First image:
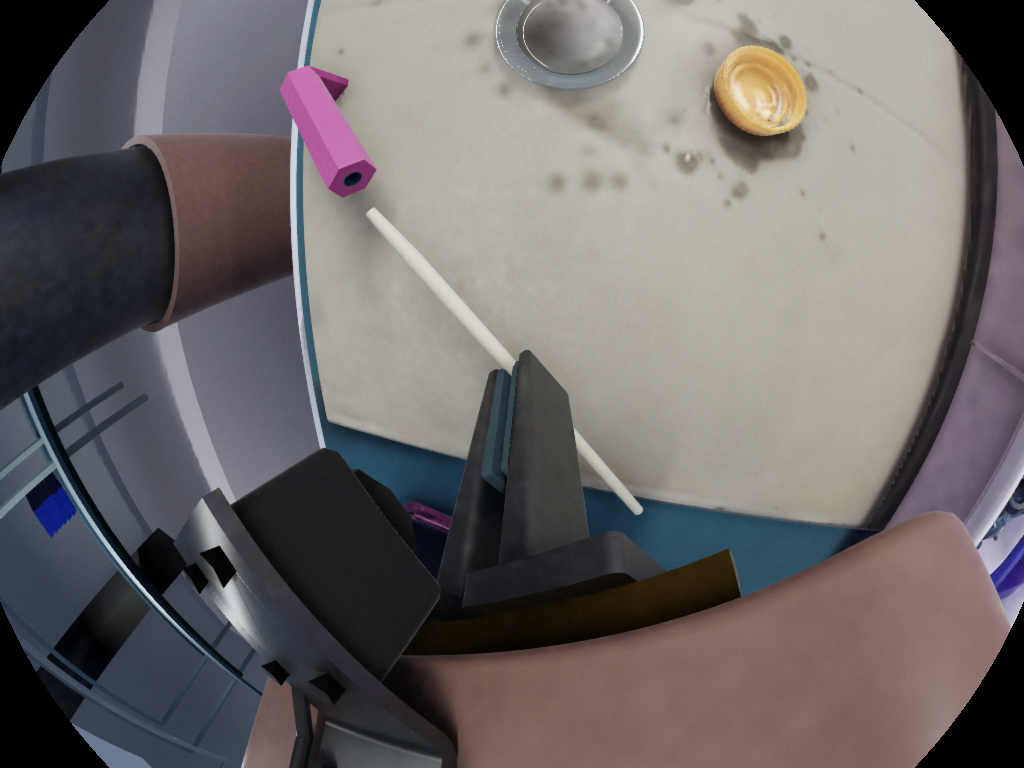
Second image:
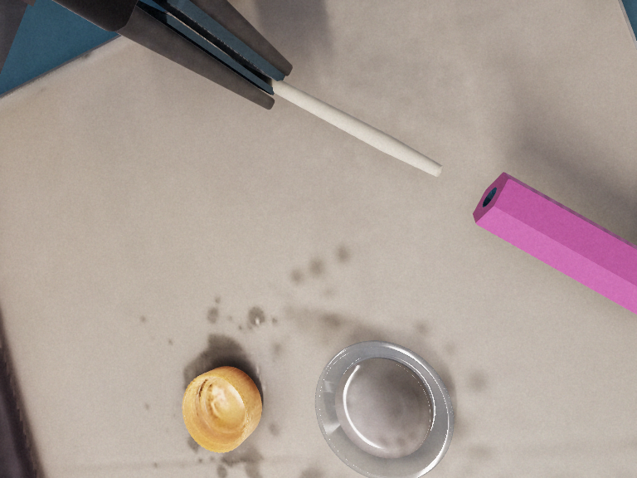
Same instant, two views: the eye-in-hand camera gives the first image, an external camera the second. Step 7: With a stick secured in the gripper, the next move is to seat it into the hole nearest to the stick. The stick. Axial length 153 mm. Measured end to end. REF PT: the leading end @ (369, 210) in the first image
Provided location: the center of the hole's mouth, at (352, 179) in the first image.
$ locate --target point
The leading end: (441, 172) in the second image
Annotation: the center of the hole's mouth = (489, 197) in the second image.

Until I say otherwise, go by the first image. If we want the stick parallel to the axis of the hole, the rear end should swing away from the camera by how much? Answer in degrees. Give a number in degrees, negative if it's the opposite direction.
-23
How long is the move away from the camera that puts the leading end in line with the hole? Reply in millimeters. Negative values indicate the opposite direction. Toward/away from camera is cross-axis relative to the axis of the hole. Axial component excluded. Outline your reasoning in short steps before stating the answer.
The first image: leading end at (369, 210), hole at (352, 179)
The second image: leading end at (441, 172), hole at (489, 197)
Let g be the gap along the axis, d the offset away from the first image's camera, and s the offset to the right in the first image
s ≈ -0.3 mm
In the first image it looks 10.3 mm out along the axis: 0.78 g + 0.63 d = 10.3
In the second image it looks 13.6 mm out along the axis: 0.97 g + 0.23 d + 0.1 s = 13.6
Solving: g = 14.4 mm, d = -1.5 mm
So: 1.5
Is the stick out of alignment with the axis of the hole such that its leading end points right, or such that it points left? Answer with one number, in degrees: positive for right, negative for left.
-12
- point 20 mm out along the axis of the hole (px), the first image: (379, 226)
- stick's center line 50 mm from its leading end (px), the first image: (483, 336)
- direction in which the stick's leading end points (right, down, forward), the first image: [-0.62, -0.68, -0.40]
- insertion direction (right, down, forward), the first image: [-0.53, -0.85, 0.00]
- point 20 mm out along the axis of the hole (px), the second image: (422, 160)
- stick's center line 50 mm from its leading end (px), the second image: (305, 100)
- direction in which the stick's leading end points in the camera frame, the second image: [0.72, 0.52, -0.45]
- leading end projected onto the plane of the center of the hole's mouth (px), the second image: (490, 199)
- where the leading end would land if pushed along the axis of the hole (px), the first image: (350, 176)
